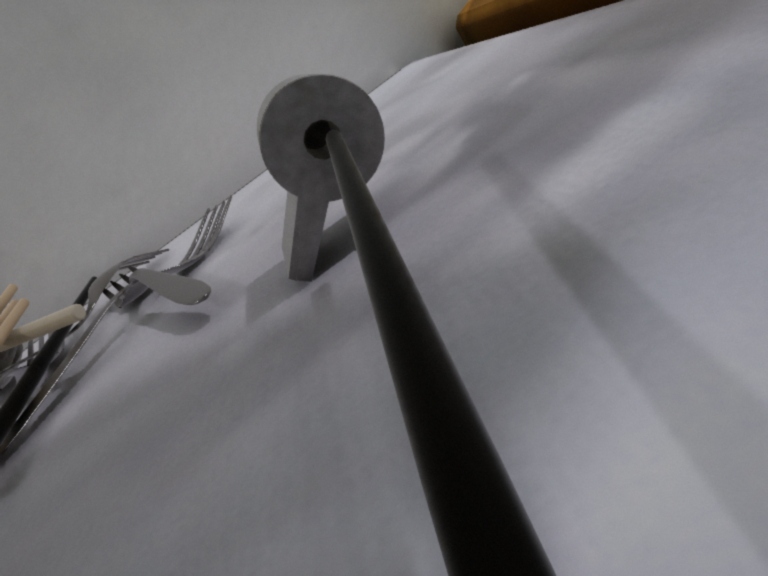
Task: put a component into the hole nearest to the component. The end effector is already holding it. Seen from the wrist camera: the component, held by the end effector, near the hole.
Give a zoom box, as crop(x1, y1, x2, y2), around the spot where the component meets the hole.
crop(270, 80, 380, 190)
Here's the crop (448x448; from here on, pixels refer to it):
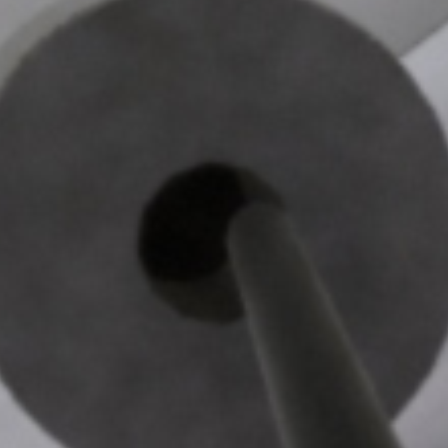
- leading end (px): (259, 235)
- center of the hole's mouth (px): (216, 243)
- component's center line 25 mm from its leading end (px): (293, 323)
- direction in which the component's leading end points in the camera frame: [-0.14, -0.40, 0.90]
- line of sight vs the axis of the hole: 8°
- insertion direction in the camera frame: [-0.19, -0.29, 0.94]
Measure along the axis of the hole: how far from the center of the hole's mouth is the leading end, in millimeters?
Can't tell exactly from nearly end-on: roughly 0 to 13 mm. A side view would help.
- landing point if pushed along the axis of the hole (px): (242, 222)
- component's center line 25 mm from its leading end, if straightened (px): (313, 272)
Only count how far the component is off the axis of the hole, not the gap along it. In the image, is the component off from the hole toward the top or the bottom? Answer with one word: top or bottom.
top
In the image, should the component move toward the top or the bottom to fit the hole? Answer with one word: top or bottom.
bottom
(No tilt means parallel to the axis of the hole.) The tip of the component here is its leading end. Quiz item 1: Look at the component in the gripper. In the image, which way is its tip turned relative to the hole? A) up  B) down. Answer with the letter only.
A
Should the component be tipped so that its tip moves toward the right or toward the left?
Its tip should move toward the left.
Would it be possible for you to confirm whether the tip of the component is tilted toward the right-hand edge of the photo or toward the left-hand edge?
It is tilted toward the right-hand edge.
